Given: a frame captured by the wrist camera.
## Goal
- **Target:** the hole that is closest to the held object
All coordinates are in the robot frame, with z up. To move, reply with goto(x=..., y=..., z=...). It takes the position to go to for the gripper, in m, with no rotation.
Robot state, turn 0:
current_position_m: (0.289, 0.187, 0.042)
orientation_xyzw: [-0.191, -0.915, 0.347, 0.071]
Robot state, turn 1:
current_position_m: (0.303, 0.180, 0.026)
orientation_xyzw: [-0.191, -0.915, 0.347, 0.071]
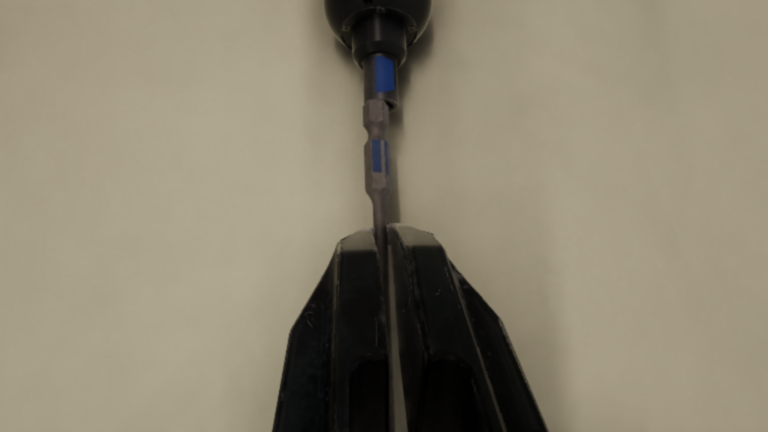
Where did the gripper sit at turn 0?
(0.289, 0.187, 0.042)
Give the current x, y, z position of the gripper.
(0.303, 0.180, 0.026)
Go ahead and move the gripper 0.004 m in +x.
goto(x=0.307, y=0.180, z=0.026)
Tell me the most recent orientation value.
[-0.191, -0.915, 0.347, 0.071]
